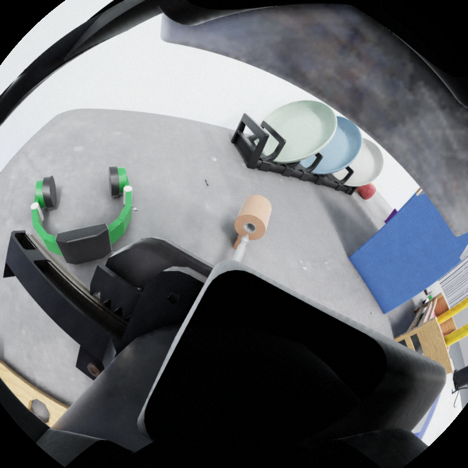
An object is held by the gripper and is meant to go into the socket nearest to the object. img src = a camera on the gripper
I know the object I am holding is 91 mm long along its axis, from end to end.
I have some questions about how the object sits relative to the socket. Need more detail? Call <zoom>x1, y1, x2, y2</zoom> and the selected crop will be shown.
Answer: <zoom>200, 190, 300, 290</zoom>
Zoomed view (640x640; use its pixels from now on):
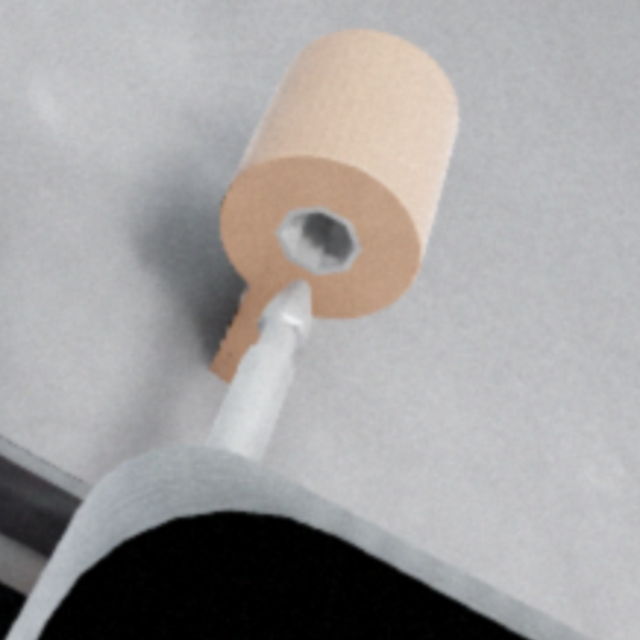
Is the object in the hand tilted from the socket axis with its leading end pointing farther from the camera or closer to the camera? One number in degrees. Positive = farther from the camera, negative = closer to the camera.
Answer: 0
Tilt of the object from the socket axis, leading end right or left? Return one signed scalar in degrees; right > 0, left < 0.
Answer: 0
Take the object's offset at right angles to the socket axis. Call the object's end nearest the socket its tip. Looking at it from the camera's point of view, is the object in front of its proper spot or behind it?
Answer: behind
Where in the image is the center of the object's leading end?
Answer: x=300, y=285
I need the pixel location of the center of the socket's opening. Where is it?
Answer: x=318, y=241
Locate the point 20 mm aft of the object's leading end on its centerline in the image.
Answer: x=264, y=376
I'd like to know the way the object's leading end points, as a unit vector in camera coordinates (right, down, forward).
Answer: [0.30, -0.62, 0.72]
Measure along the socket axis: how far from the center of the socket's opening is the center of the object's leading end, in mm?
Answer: 8.0 mm
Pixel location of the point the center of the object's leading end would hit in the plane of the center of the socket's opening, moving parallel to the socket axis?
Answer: x=313, y=252
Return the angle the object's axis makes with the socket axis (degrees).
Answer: 1
